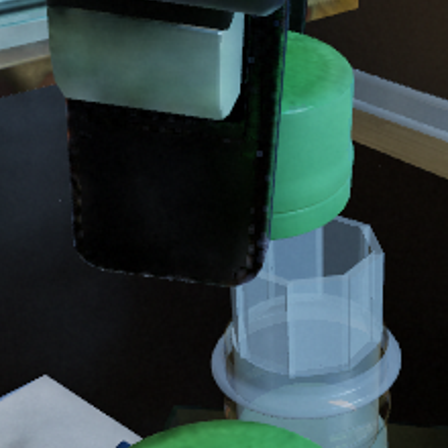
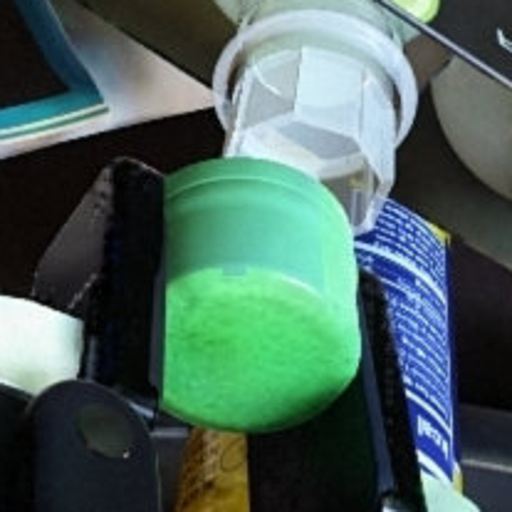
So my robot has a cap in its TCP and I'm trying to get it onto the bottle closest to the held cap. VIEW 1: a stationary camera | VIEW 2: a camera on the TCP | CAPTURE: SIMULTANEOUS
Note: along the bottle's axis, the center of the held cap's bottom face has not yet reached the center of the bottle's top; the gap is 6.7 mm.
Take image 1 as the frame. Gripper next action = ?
Swing the cap's tail end 3° left and 6° farther from the camera, pivoting on its leading end. Shift the cap 6.6 mm right and 4.5 mm closer to the camera. Then push it straight on.
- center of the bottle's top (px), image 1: (304, 246)
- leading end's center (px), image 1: (252, 186)
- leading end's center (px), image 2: (240, 243)
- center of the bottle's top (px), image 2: (303, 183)
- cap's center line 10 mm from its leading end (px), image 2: (240, 306)
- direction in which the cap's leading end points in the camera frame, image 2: [0.08, -0.53, 0.84]
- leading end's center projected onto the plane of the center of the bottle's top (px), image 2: (246, 206)
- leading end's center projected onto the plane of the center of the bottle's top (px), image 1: (254, 231)
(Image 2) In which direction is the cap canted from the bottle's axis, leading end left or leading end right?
left
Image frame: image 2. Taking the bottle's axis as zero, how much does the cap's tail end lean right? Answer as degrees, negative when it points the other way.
7
